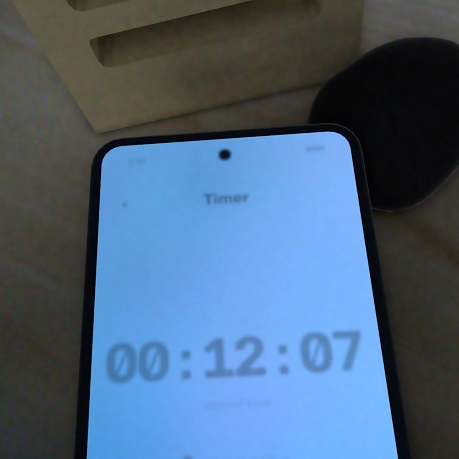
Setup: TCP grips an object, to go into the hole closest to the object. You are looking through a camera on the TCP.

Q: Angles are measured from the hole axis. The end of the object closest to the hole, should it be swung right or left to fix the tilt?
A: It should be swung left.

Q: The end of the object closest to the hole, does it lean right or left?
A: It leans right.

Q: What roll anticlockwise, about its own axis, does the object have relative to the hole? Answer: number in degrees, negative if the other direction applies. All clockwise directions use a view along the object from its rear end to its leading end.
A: -5

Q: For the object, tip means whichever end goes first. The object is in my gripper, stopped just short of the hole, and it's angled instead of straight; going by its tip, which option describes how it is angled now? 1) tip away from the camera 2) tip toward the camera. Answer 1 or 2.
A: 2

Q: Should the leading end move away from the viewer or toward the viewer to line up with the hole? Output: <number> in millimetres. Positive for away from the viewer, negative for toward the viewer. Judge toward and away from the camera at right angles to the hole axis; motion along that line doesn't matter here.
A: 0
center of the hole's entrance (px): (206, 28)
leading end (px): (224, 137)
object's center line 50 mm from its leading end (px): (233, 310)
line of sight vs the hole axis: 40 degrees
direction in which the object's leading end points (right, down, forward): [-0.05, -0.93, 0.35]
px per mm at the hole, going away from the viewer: 2.5
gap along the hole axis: 45 mm
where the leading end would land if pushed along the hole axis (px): (205, 30)
